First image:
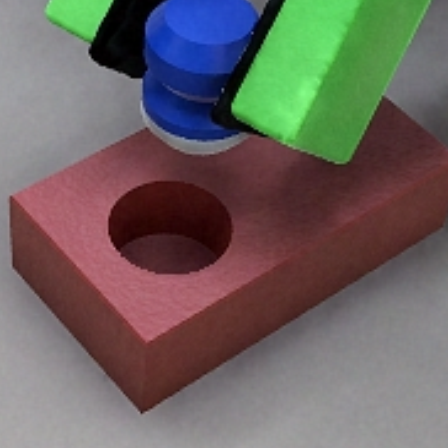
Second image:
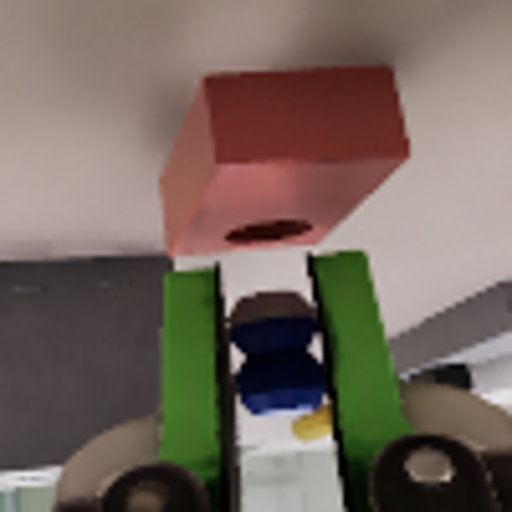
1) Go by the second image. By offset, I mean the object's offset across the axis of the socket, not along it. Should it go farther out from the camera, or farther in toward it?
Farther out from the camera, 6.1 mm.
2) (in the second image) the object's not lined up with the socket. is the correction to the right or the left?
to the right
